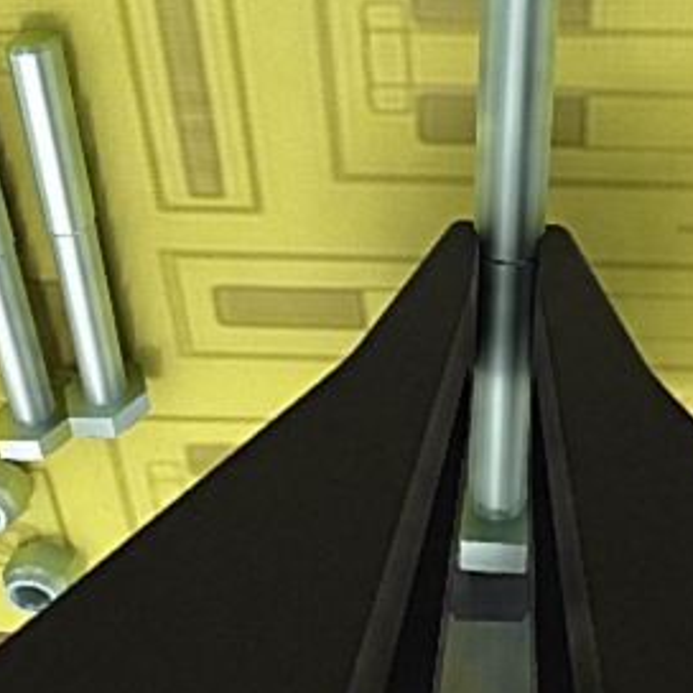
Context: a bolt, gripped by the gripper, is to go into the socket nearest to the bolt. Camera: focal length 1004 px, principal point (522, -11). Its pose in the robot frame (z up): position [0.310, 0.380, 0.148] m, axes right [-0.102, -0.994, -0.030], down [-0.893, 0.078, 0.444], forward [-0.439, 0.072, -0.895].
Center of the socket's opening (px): (492, 565)
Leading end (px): (495, 528)
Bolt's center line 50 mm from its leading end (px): (511, 175)
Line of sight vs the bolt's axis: 40°
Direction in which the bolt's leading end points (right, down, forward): [-0.04, 0.93, 0.37]
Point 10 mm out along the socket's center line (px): (490, 511)
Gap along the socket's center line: 7 mm
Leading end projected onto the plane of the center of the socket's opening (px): (497, 562)
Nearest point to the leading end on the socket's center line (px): (490, 530)
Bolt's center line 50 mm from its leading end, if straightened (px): (483, 199)

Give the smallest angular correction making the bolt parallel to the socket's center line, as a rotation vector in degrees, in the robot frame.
[0, -5, 3]

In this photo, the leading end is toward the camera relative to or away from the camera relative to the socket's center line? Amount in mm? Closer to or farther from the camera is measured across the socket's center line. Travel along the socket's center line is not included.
0 mm

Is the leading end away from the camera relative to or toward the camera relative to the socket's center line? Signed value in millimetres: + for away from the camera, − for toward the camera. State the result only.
0

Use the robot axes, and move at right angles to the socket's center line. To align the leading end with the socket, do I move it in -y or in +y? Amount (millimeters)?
+y, 1 mm

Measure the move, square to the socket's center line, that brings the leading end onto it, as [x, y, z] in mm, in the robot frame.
[0.1, 0.6, 0.3]

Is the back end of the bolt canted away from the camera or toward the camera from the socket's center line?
Away
